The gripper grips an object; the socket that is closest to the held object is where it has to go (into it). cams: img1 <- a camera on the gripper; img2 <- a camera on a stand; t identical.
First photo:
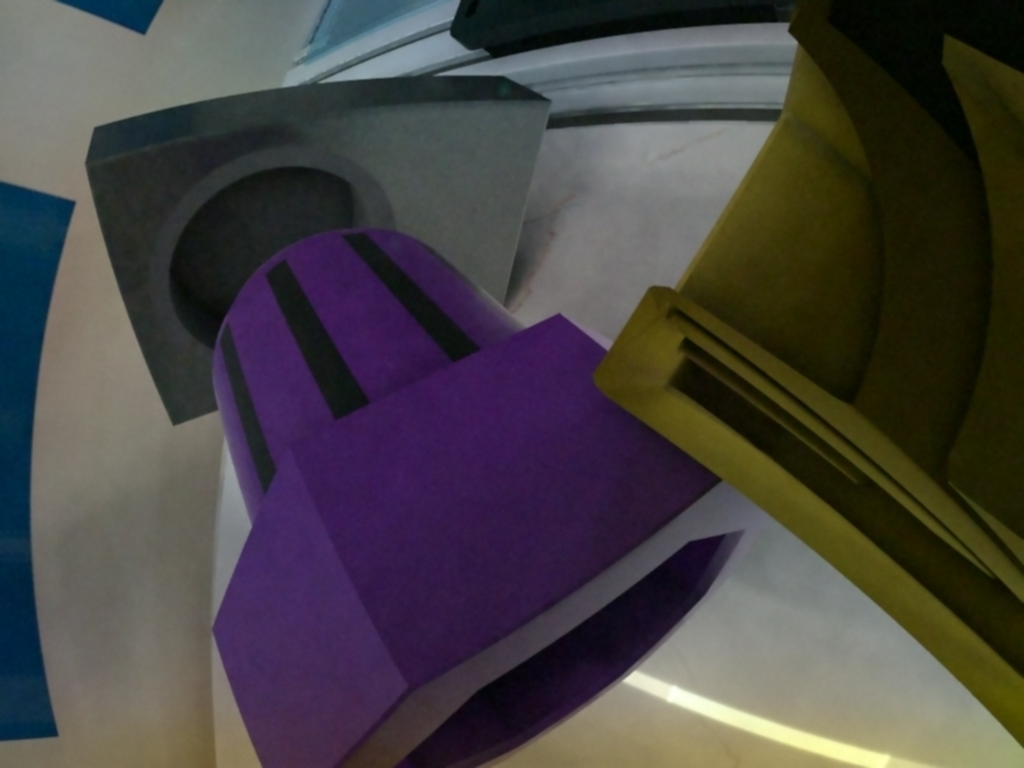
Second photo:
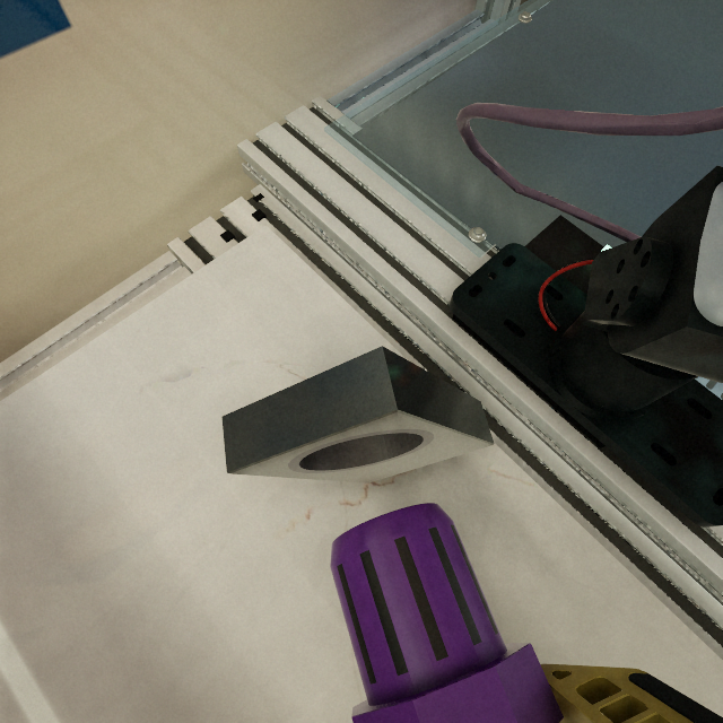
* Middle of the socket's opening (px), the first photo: x=278, y=271
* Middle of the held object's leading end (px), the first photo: x=336, y=339
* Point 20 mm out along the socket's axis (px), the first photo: x=302, y=321
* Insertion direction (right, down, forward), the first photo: [-0.56, -0.67, 0.48]
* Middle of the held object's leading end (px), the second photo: x=385, y=525
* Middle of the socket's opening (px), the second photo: x=361, y=453
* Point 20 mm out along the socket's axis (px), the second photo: x=371, y=500
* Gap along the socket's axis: 30.4 mm
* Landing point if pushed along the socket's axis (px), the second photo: x=370, y=452
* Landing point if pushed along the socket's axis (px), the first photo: x=294, y=260
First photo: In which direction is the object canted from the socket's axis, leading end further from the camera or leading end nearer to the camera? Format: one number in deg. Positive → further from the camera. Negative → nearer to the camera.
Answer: +10
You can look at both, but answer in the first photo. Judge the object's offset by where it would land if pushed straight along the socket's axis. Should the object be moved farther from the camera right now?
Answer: Yes
